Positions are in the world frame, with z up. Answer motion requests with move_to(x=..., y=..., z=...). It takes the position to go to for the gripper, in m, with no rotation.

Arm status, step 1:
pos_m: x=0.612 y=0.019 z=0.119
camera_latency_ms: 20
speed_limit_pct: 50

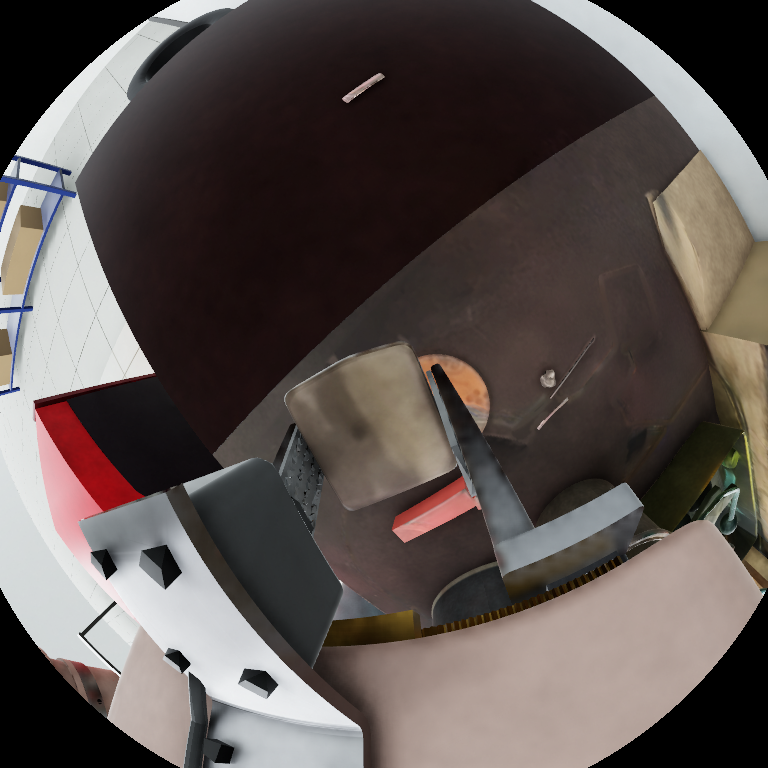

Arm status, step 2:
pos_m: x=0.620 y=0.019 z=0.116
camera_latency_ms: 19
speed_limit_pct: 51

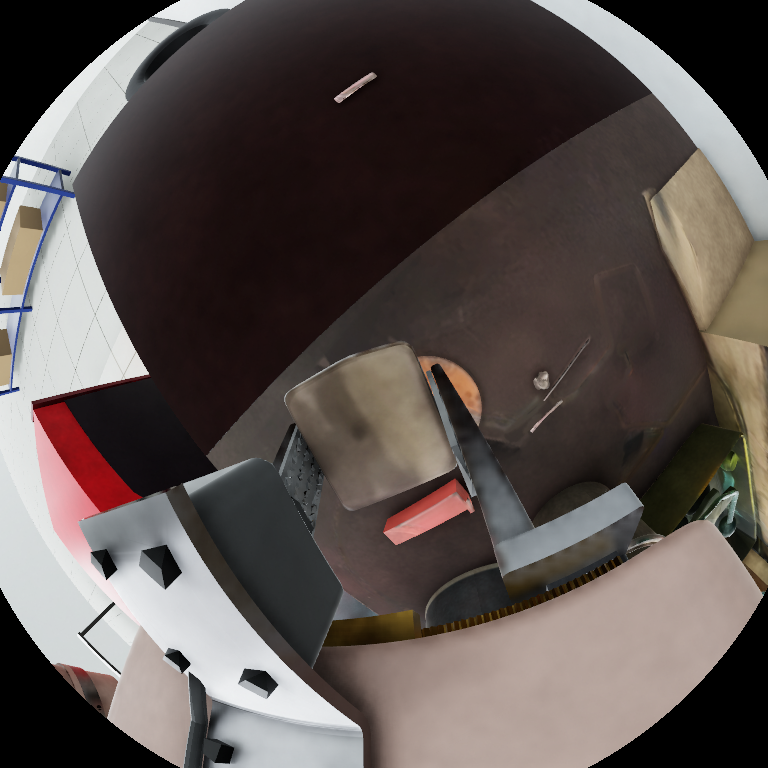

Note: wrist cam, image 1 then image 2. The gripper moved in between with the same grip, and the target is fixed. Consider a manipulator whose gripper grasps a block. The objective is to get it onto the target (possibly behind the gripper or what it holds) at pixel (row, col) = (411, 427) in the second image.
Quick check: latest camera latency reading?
19 ms
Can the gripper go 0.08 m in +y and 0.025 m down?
move_to(x=0.620, y=0.099, z=0.091)
